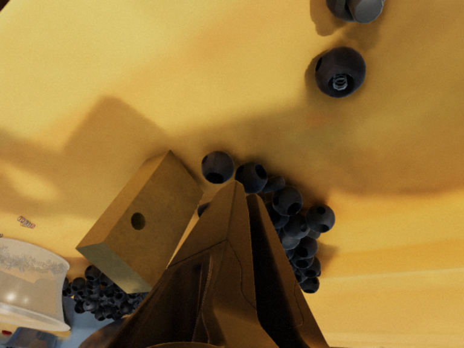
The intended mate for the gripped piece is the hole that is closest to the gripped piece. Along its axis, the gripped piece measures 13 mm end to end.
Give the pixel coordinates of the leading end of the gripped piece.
(202, 213)

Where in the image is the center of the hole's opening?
(138, 221)

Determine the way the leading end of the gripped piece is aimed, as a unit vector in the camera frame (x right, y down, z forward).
[-0.82, 0.34, 0.46]

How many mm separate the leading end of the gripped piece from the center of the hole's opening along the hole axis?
35.3 mm

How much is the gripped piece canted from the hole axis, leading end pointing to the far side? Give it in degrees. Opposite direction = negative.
-4

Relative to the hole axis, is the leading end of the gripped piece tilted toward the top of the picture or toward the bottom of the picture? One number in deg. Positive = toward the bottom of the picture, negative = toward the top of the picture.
5

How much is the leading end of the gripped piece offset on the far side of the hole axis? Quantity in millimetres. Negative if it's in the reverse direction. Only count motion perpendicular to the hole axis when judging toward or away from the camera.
3.7

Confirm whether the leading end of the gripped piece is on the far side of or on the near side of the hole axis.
far side
